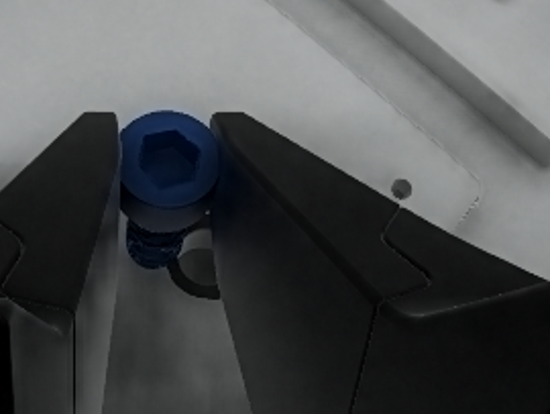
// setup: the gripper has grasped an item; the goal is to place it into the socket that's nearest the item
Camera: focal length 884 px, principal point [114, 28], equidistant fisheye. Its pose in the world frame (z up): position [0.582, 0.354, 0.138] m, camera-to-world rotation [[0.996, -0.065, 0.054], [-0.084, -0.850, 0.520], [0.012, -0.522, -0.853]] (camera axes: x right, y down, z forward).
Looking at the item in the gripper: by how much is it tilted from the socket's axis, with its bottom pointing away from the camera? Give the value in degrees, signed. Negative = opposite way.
-2.8

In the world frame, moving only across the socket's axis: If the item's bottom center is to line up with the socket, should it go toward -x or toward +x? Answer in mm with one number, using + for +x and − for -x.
8

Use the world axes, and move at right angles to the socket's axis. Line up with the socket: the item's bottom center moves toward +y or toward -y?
-y

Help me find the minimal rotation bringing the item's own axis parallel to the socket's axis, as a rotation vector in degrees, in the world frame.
[3, -1, 0]

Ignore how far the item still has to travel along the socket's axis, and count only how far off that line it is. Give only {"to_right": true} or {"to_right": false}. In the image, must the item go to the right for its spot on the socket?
{"to_right": true}

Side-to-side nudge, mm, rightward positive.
8 mm

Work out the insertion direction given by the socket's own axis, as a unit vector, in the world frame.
[0.00, 0.00, -1.00]
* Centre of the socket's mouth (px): [208, 256]
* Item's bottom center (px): [153, 242]
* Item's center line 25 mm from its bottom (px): [166, 168]
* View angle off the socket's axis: 18.0 degrees
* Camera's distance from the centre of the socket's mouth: 12.9 cm

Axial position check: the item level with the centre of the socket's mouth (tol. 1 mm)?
Yes
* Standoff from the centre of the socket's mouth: 0 mm
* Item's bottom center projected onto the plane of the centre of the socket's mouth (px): [153, 243]
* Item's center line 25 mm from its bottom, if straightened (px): [164, 178]
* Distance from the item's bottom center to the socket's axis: 8 mm
